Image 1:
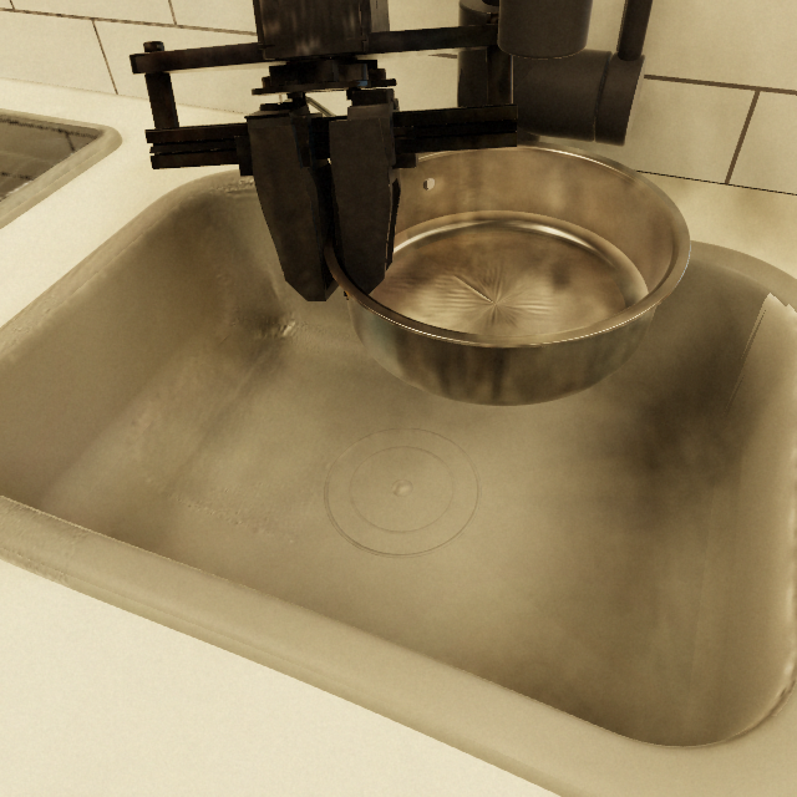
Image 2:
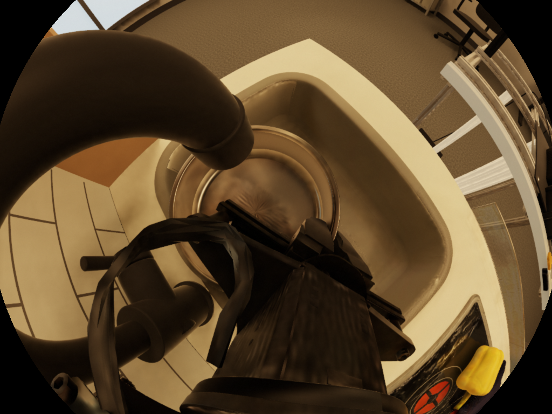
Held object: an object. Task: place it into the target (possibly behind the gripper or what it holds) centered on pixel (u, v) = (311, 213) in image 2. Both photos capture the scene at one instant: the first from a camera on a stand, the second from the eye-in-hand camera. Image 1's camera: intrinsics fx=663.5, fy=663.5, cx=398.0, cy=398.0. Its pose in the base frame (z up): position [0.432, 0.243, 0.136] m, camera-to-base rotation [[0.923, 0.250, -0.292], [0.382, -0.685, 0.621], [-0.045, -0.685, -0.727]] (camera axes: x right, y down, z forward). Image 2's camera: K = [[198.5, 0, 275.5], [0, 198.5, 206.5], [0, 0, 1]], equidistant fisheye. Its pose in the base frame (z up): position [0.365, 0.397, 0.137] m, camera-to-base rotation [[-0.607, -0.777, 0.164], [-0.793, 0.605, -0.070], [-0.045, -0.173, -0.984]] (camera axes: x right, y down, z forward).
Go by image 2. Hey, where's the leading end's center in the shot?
x=255, y=212
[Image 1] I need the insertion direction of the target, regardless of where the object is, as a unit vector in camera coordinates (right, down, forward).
[0.04, 0.68, 0.73]
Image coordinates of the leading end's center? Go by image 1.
x=495, y=306
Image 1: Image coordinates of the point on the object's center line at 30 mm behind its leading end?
x=501, y=220
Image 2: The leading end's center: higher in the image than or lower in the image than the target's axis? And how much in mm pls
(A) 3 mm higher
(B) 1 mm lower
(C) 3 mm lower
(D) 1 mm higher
D
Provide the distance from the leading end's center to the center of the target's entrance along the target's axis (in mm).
1 mm
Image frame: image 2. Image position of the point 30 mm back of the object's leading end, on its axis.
x=248, y=203
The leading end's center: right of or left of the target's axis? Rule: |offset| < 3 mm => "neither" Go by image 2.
Left
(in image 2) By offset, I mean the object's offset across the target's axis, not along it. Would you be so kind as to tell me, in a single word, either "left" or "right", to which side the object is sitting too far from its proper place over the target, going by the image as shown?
left
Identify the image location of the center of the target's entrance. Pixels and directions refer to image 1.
x=387, y=352
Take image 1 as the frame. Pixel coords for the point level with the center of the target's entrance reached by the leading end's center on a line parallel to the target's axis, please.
x=495, y=309
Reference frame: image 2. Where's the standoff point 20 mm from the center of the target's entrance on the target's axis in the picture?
x=316, y=209
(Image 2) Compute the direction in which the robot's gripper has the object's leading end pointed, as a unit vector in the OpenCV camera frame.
[0.03, 0.17, 0.98]
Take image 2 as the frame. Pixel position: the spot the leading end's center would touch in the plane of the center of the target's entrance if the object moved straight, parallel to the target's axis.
x=256, y=212
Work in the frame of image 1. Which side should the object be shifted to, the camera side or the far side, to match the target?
The camera side, 19 mm.
